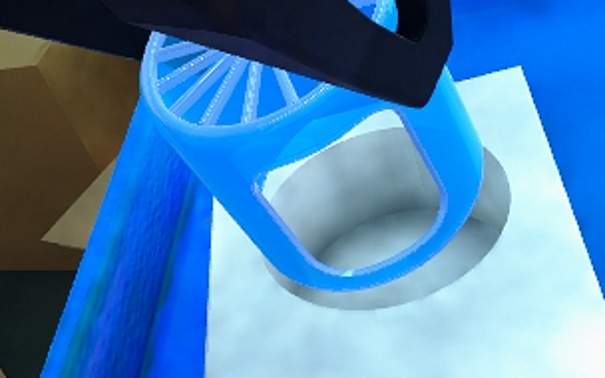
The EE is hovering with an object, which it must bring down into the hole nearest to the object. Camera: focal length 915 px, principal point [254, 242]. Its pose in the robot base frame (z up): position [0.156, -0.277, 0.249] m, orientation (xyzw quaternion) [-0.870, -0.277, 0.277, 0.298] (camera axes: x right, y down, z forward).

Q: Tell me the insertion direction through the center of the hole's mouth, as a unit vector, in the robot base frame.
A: [0.00, 0.00, -1.00]

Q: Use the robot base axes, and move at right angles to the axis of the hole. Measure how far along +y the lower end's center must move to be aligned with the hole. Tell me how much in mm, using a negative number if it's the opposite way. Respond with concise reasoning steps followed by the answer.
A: Move right ≈ 1.9 mm, along [0.64, 0.77, 0.00]
Move to the far side ≈ 2.4 mm, along [-0.77, 0.64, 0.00]
y: 1.9 × 0.77 + 2.4 × 0.64 = 3.0 mm
=> 3.0

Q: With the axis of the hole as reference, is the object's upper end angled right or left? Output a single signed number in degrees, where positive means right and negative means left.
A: -9

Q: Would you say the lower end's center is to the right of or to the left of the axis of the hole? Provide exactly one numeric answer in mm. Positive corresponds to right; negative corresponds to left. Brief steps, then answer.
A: Lower end at [362, 184], hole at [380, 210]
Gap along the axis ≈ 11.9 mm
Pushed straight in, it lands at [374, 219]
Its miss has a component of 7.8 px left
Scale that way ≈ 4.21 px/mm
Offset = 7.8 / 4.21 = 1.9 mm
=> -1.9

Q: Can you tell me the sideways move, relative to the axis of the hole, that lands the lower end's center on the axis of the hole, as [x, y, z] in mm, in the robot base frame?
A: [-0.7, 3.0, 0.0]

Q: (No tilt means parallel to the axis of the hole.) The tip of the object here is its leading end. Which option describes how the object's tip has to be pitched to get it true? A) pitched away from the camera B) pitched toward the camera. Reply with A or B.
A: B

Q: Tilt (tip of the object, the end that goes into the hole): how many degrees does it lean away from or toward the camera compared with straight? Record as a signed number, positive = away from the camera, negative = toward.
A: 9°
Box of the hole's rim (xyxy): [259, 126, 511, 310]
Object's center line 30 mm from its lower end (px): [311, 104]
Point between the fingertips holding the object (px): [313, 61]
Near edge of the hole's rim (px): [410, 302]
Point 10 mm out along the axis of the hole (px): [370, 180]
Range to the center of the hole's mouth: 22.2 cm
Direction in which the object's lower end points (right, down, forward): [0.44, 0.50, 0.74]
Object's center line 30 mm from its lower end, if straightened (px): [328, 80]
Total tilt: 13 deg
